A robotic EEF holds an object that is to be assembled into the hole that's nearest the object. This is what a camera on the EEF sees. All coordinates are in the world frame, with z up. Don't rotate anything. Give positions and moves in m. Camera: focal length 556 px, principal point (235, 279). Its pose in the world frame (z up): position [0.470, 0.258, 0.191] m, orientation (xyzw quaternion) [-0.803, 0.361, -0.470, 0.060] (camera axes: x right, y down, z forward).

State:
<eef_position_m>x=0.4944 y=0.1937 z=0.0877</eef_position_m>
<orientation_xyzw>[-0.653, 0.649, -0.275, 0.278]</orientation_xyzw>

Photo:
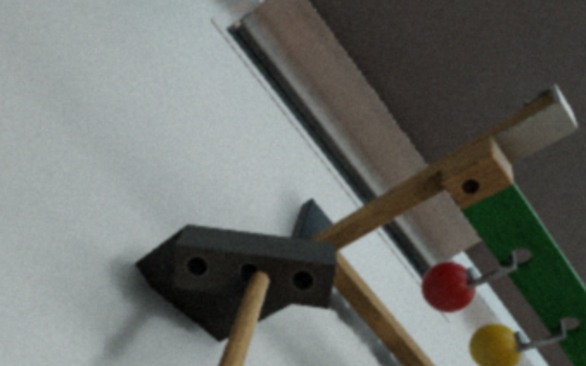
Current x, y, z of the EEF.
x=0.4944 y=0.1937 z=0.0877

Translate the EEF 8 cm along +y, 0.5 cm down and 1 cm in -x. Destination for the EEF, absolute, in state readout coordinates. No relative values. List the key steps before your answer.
Now at x=0.4944 y=0.1937 z=0.0877
Move by x=-0.0100 y=0.0800 z=-0.0050
x: 0.4944 - 0.0100 = 0.4844
y: 0.1937 + 0.0800 = 0.2737
z: 0.0877 - 0.0050 = 0.0827
So: x=0.4844 y=0.2737 z=0.0827

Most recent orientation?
[-0.653, 0.649, -0.275, 0.278]
